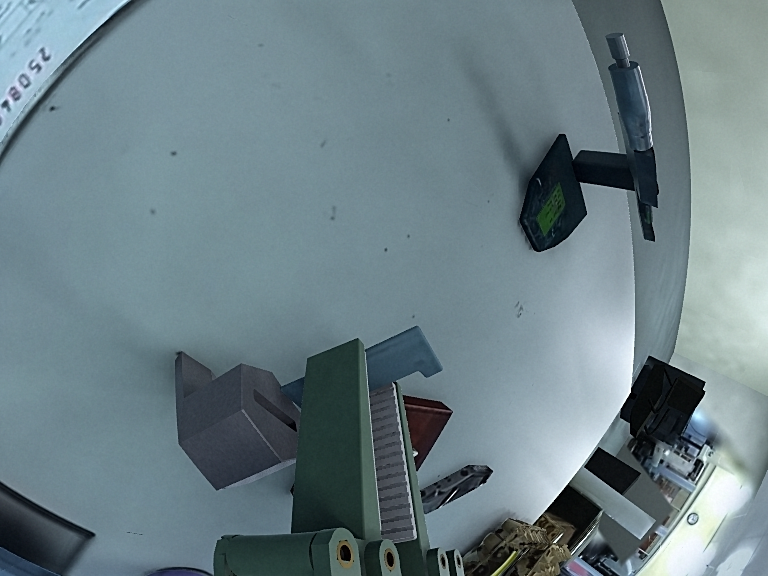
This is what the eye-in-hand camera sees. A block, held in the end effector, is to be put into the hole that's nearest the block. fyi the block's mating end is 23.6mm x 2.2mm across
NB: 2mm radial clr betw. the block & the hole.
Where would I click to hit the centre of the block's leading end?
[294, 402]

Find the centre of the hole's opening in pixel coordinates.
[276, 411]

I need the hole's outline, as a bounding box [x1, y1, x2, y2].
[253, 387, 297, 433]

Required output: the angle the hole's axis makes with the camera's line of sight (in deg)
65

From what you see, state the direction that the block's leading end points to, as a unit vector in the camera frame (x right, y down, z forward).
[-0.90, 0.41, 0.14]

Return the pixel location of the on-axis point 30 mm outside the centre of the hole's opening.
[339, 376]

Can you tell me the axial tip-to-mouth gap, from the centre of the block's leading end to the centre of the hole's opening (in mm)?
1

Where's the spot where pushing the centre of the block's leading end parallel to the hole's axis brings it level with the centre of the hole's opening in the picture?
[292, 403]

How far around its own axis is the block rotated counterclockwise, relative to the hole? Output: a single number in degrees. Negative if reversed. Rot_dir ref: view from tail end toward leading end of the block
-2

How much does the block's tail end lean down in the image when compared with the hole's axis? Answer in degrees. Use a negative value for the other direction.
8

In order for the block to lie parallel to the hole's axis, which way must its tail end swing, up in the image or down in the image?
up

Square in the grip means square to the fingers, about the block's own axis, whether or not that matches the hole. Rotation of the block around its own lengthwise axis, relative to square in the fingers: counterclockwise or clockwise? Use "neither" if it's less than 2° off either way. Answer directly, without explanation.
clockwise

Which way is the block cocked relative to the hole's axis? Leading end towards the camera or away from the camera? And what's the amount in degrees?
7° away

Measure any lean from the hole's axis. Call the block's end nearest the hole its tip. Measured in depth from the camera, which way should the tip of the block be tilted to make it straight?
Toward the camera

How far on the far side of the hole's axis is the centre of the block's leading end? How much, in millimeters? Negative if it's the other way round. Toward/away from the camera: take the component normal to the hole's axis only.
19

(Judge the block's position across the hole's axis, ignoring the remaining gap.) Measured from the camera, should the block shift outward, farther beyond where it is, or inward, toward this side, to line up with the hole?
Inward
